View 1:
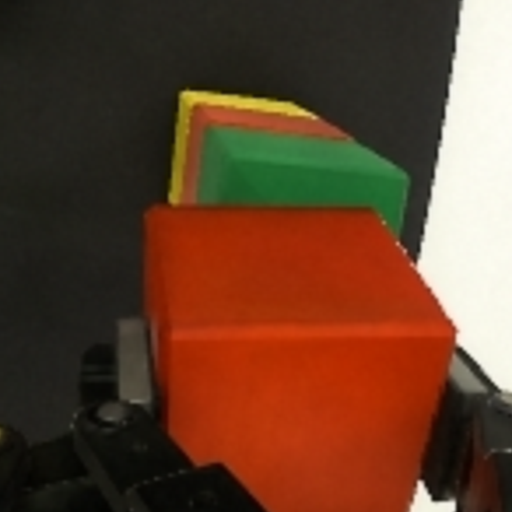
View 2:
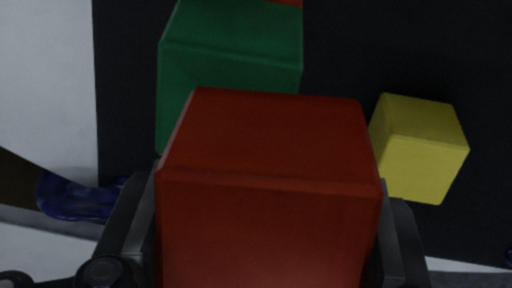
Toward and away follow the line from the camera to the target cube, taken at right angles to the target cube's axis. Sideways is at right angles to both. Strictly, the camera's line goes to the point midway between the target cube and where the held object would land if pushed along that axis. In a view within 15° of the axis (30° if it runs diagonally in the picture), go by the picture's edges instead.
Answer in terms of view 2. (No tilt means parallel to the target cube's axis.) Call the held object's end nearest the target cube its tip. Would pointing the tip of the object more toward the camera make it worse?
No

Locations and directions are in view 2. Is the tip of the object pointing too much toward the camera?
No

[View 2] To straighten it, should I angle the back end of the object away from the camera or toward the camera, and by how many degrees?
Away from the camera, 9 degrees

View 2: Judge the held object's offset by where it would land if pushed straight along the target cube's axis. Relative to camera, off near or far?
Near

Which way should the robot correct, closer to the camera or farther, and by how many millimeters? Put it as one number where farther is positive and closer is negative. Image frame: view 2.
+4.0 mm

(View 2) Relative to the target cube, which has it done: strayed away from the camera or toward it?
toward

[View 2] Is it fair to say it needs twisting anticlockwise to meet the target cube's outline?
No

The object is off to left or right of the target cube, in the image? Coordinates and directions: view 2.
Right

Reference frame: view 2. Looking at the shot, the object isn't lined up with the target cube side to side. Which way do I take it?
Left

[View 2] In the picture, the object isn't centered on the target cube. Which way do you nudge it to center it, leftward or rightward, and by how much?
Leftward, 18.0 mm
